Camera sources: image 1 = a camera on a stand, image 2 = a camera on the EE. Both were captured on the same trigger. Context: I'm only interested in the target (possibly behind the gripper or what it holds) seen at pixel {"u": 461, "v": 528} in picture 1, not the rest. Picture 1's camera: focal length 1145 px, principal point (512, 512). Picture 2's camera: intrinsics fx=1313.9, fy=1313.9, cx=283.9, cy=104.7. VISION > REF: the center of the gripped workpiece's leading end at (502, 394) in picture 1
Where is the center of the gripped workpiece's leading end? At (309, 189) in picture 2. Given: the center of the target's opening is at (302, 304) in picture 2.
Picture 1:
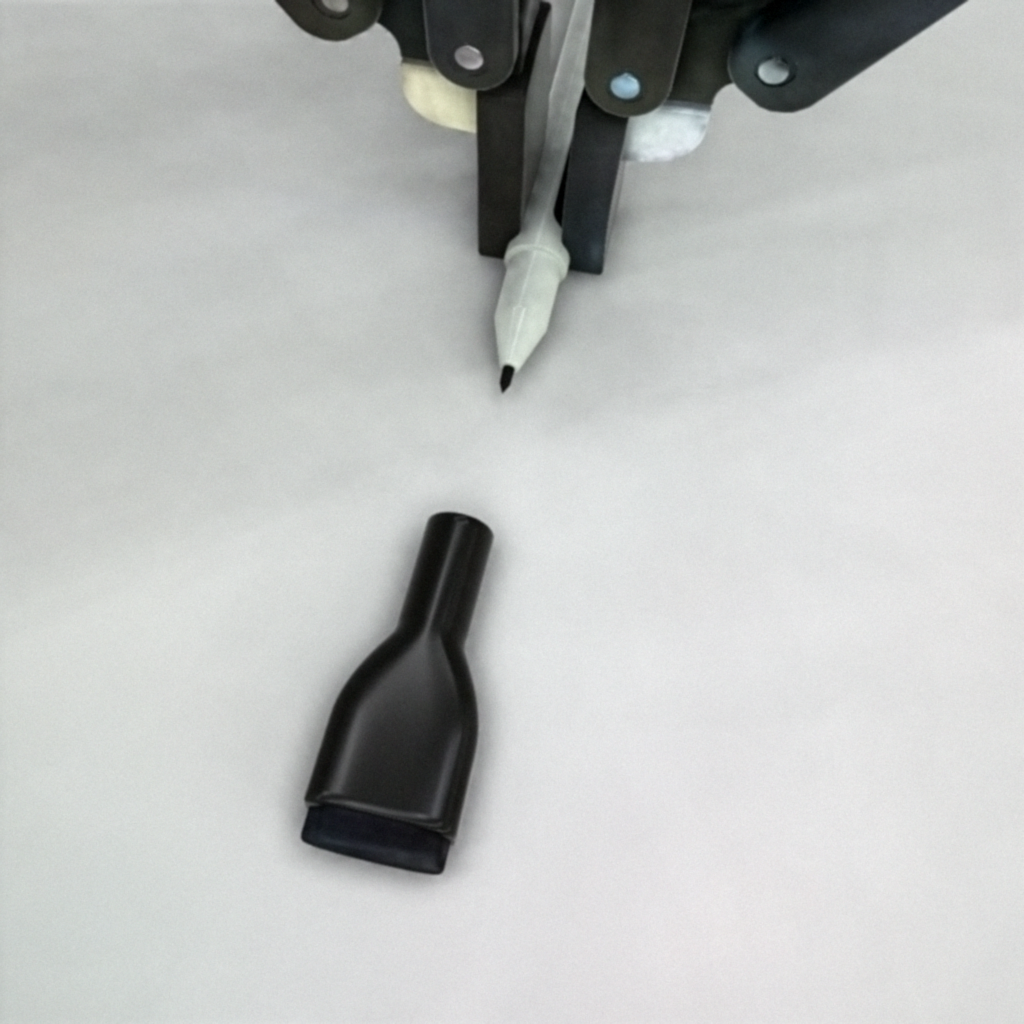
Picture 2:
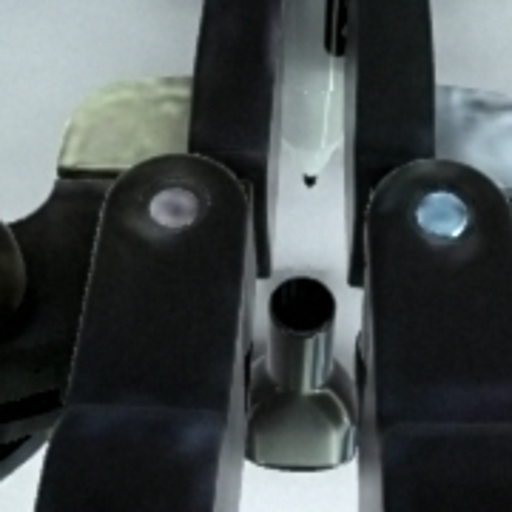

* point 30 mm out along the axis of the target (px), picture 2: (308, 179)
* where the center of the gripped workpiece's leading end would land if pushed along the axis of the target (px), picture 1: (463, 534)
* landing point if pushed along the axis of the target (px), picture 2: (304, 292)
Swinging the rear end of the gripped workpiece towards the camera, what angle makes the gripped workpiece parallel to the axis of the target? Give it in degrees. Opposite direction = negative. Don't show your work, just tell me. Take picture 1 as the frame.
-1
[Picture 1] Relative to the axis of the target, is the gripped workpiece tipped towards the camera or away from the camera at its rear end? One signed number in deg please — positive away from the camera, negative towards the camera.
-1
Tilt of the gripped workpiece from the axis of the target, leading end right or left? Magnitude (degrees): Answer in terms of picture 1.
1 degree right
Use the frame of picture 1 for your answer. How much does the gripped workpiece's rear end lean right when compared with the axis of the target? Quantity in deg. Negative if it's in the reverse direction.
-1
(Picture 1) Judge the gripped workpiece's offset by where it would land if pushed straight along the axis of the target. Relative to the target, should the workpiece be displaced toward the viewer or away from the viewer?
Toward the viewer
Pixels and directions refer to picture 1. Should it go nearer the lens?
Yes
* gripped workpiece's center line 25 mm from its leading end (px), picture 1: (534, 270)
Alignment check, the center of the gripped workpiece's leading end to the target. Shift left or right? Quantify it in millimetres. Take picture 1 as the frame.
0.5 mm left
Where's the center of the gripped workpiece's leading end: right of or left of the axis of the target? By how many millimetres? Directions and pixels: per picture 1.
0.5 mm right
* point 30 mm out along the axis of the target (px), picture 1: (507, 361)
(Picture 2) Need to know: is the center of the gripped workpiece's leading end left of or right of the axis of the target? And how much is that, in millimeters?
0.3 mm right
